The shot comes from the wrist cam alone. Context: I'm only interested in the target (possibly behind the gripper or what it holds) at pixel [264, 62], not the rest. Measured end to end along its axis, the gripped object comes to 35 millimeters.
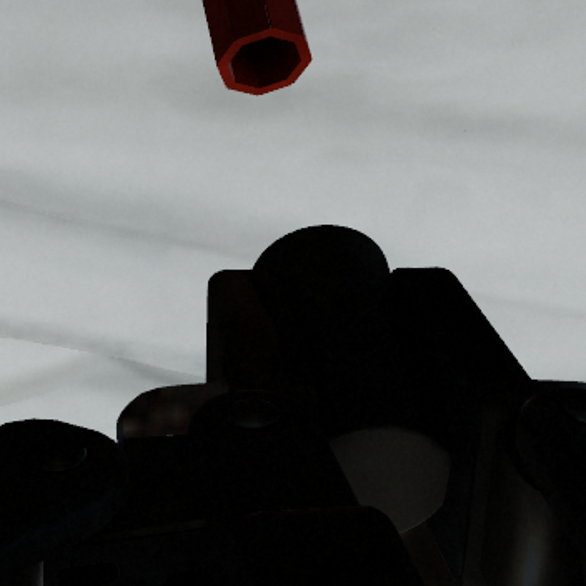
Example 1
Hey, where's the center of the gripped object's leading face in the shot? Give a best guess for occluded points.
(318,280)
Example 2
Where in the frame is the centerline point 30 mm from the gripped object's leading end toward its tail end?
(362,453)
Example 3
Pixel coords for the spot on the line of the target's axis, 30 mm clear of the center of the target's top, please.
(308,244)
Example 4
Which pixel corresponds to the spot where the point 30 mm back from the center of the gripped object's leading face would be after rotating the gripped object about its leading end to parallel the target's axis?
(372,502)
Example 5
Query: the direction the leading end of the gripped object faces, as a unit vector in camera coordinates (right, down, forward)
[0.01, -0.62, 0.79]
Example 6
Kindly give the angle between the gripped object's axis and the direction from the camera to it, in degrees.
39°
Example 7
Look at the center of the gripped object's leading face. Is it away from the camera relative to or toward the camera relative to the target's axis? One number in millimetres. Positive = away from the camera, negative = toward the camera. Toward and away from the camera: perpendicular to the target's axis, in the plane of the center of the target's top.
4.2
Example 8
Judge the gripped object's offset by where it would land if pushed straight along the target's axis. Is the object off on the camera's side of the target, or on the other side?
the other side
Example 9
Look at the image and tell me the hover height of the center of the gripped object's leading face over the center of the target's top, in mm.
32.5 mm
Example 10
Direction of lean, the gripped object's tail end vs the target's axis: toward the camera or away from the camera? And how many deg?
toward, 18°
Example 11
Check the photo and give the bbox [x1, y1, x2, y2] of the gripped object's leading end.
[248, 223, 388, 333]
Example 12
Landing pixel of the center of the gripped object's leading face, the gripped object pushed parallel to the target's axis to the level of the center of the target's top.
(269,83)
